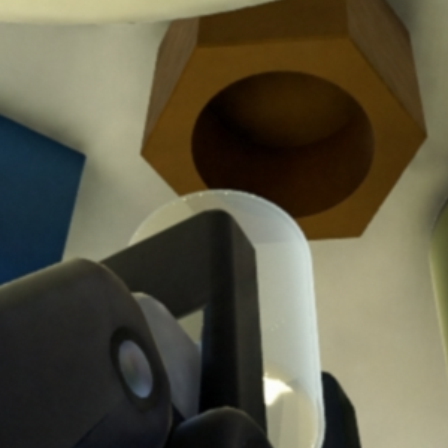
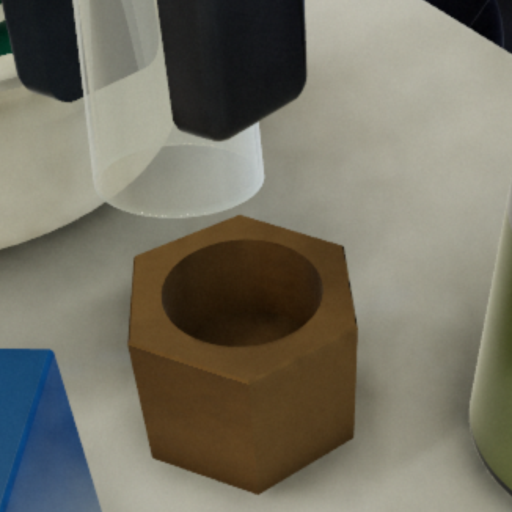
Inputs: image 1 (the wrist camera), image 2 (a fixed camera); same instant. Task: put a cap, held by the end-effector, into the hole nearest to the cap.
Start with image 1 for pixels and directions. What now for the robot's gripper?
Tilt the cap's rear end 4° to the left and 8° away from the viewer, pivoting on its leading end. Move the cap 8.4 mm to the right. Then slide it straight in.
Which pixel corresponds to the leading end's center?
(218, 270)
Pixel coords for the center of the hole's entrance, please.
(282, 148)
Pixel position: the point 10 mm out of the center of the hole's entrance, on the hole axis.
(282, 189)
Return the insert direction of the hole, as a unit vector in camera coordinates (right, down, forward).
[0.01, -0.54, 0.84]
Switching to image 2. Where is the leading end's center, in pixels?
(181, 178)
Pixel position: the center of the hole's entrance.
(243, 289)
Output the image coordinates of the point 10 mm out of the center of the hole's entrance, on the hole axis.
(240, 246)
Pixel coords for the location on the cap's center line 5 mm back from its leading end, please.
(177, 147)
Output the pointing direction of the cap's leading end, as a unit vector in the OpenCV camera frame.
[-0.09, 0.82, 0.57]
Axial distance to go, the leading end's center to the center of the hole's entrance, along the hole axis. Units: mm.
27.0 mm
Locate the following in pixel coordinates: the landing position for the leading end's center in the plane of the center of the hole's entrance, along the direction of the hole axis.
(198, 306)
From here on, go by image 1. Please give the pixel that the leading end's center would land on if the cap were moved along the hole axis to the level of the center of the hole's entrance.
(226, 147)
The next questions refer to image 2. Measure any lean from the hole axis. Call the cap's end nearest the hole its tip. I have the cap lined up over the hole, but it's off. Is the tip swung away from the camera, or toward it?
Toward the camera.
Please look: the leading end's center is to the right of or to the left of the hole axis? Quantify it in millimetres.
Left, 7.9 mm
